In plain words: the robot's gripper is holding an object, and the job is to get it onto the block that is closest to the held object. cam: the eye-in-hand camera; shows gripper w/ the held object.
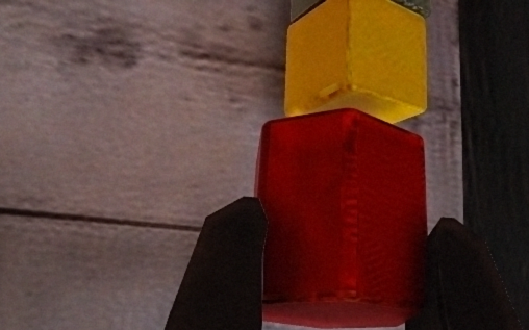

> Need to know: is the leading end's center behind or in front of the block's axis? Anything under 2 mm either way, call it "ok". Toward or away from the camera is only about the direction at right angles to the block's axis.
in front
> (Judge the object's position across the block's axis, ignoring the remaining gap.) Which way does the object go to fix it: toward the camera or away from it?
Away from the camera, 18 mm.
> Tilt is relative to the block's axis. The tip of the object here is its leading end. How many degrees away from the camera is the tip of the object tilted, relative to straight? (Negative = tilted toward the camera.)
9°
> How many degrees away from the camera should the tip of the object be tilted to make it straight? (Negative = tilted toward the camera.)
-9°
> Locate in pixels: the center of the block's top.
[354, 116]
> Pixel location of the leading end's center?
[337, 148]
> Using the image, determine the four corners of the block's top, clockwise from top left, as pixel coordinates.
[283, 118], [347, 87], [427, 113], [359, 138]
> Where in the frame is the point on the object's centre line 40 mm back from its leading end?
[333, 313]
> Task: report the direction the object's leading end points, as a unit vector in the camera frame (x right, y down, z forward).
[0.02, -0.94, 0.34]
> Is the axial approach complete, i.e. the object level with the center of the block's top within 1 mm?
no
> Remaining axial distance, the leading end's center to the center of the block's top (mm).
15 mm
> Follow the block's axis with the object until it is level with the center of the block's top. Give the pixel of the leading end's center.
[338, 90]
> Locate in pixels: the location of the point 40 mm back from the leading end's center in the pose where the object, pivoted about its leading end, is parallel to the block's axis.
[334, 315]
